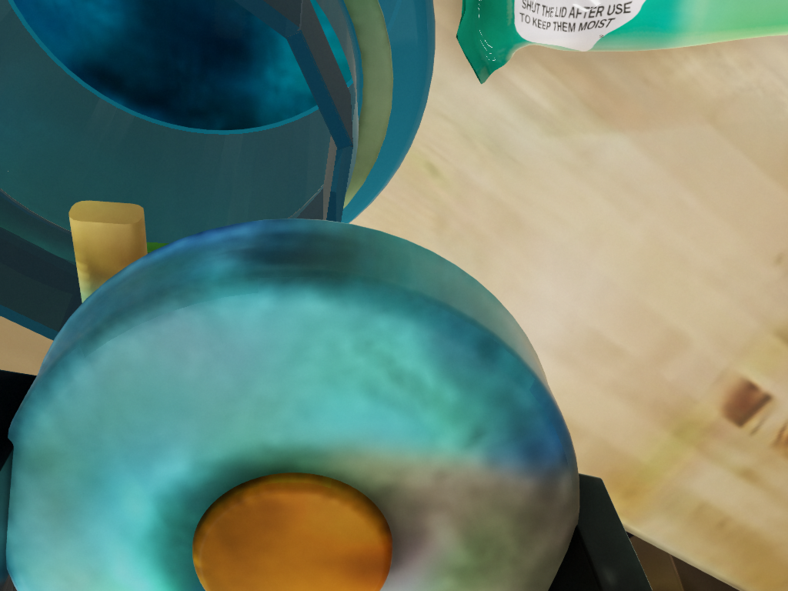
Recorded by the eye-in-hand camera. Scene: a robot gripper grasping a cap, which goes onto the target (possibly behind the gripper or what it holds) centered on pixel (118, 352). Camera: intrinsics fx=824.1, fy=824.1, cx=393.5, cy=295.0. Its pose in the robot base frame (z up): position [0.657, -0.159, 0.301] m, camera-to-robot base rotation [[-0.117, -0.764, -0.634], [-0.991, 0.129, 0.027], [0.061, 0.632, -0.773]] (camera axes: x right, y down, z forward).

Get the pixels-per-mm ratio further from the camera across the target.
5.1
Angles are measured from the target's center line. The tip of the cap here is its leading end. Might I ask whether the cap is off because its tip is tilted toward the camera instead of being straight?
No
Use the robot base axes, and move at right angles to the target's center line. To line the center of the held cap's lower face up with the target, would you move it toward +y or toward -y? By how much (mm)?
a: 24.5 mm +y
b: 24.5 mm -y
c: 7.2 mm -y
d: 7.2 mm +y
a
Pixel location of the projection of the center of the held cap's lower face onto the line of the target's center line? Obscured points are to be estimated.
(95, 429)
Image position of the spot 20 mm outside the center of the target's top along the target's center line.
(85, 463)
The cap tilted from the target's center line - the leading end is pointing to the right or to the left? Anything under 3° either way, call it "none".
none
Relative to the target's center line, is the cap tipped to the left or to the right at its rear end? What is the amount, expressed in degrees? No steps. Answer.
Left, 2°
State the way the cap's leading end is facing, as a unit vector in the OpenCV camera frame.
[-0.09, -0.44, 0.89]
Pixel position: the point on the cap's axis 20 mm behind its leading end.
(295, 562)
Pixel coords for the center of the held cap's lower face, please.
(298, 454)
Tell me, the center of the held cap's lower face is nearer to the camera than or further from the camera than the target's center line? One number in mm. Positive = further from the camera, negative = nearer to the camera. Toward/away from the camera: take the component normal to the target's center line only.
0.4
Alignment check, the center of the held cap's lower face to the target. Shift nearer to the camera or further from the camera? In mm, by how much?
Nearer, 0.4 mm
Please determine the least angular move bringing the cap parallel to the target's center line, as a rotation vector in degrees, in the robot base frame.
[-3, -13, 0]
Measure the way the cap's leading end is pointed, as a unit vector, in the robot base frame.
[-0.22, 0.05, -0.97]
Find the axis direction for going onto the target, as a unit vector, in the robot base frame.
[0.00, 0.00, -1.00]
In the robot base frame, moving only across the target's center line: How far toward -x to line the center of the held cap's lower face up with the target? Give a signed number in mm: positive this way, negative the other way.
-9.8
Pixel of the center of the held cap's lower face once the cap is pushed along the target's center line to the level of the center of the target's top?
(301, 378)
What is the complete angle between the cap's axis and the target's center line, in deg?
13°
